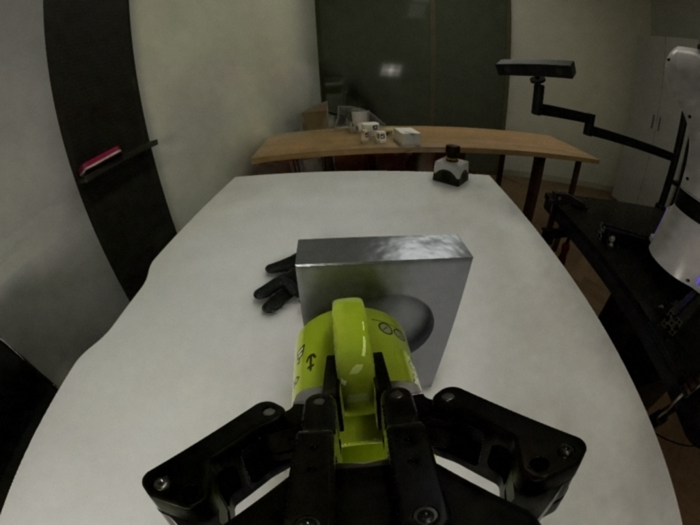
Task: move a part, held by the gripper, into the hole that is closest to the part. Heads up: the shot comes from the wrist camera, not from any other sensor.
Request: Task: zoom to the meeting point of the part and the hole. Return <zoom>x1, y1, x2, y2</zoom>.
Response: <zoom>170, 180, 470, 480</zoom>
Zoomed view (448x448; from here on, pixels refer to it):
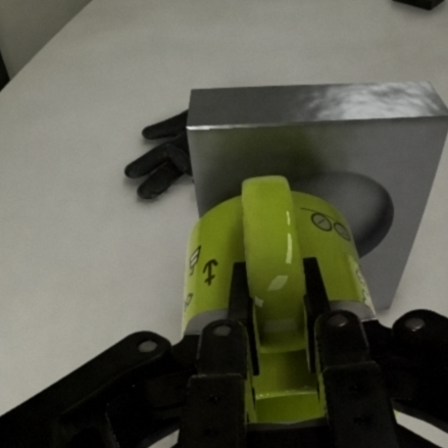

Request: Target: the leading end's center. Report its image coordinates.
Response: (270, 249)

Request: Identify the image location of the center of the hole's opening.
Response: (319, 227)

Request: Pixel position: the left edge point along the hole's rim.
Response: (243, 238)

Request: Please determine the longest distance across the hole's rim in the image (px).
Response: 153

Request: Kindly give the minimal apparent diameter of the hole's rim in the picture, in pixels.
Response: 99

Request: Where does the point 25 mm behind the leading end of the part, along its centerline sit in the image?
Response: (274, 289)

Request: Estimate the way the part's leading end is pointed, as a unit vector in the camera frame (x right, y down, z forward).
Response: [-0.08, -0.56, 0.83]

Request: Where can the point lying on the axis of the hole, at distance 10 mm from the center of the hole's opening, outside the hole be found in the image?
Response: (322, 241)

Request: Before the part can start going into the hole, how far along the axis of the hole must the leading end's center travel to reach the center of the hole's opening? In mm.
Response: 18.8 mm

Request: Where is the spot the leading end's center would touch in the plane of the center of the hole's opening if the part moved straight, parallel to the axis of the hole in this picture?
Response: (267, 222)

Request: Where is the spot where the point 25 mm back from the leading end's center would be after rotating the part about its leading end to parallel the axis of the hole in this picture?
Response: (273, 290)

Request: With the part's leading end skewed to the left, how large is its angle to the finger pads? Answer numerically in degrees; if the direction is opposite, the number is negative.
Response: 2

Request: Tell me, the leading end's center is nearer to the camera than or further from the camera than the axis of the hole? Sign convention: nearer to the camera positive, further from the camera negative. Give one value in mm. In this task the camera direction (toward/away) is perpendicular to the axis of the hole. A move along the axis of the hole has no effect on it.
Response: 10.7

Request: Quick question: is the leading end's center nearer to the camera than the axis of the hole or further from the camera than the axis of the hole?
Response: nearer

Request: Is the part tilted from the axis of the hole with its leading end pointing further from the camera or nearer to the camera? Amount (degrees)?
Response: 1° further

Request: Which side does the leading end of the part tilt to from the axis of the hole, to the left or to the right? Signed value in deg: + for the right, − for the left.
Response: -1
